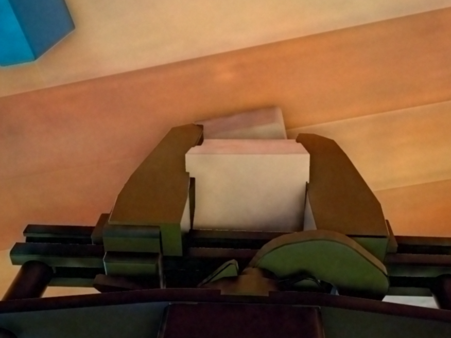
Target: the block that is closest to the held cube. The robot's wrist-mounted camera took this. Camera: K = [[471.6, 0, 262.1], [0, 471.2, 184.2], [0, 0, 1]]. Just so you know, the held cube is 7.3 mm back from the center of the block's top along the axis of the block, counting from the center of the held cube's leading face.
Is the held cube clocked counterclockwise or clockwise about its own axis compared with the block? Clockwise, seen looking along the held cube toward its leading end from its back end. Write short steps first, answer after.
Across its leading end, its midline runs from (199, 186) to (297, 186)
Matched to the block, that would run from (200, 196) to (296, 176)
So it's rolled about 12° clockwise
So: clockwise
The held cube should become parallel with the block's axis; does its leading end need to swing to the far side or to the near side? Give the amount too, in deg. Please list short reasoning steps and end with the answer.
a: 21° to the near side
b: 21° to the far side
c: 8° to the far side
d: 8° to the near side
Leading end at (248, 186)
20 mm back along its center line: (248, 203)
If it were straight, that would be at (246, 227)
The difference has a component of 21.7 px to the near side
At about 3.02 px/mm, that's 21.7 / 3.02 = 7.2 mm
Its back end leans asin(7.2 / 20) = 21° that way, so its leading end points to the far side
So: a
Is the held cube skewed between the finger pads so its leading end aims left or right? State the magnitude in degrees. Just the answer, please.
0°
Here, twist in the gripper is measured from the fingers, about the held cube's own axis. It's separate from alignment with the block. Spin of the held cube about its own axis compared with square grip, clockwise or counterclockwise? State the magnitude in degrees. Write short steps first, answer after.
Across its leading end, its midline runs from (199, 186) to (297, 186)
Square in the fingers, that would run from (199, 184) to (297, 188)
So it's rolled about 2° counterclockwise
So: 2° counterclockwise
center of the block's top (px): (242, 172)
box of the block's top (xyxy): [182, 122, 298, 216]
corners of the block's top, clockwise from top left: (182, 141), (281, 122), (298, 202), (208, 216)
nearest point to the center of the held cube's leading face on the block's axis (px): (241, 185)
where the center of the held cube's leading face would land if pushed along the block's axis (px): (249, 173)
